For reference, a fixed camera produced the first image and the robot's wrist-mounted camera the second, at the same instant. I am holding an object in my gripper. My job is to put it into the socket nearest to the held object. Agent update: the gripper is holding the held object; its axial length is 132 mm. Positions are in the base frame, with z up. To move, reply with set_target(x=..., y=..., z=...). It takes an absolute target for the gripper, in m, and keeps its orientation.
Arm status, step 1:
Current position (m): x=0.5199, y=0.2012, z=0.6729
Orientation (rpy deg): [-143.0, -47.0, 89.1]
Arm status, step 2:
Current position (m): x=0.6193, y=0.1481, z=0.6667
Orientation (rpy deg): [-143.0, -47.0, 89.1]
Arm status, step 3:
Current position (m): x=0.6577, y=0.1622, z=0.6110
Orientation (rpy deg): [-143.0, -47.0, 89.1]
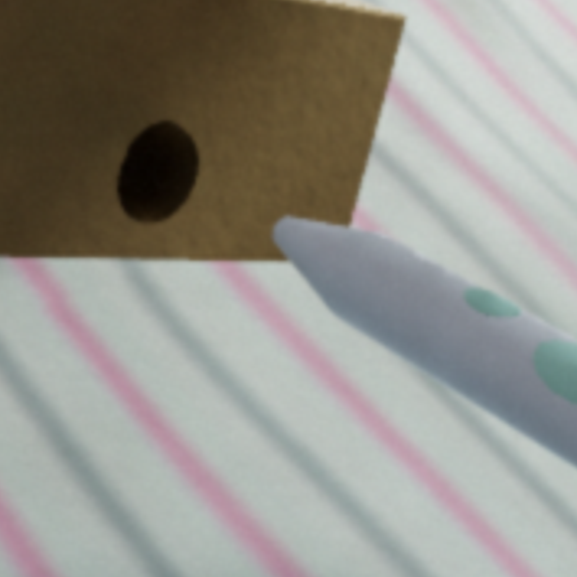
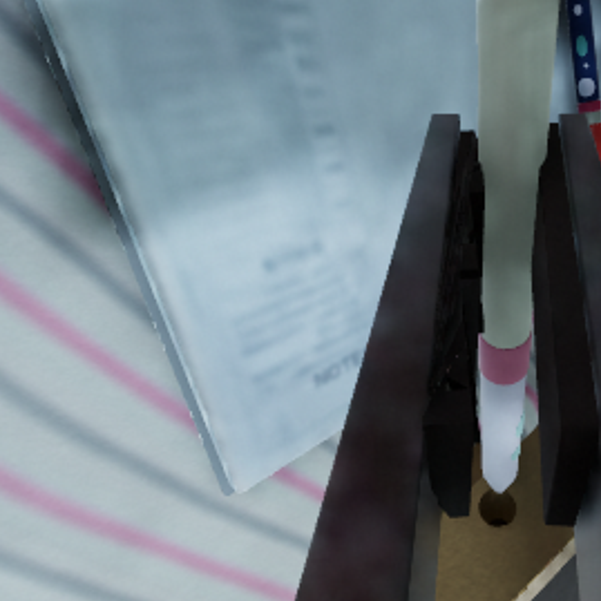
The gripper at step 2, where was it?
x=0.6193, y=0.1481, z=0.6667
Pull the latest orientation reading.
[-143.0, -47.0, 89.1]
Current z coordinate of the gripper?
0.6110
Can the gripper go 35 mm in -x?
set_target(x=0.6227, y=0.1622, z=0.6110)
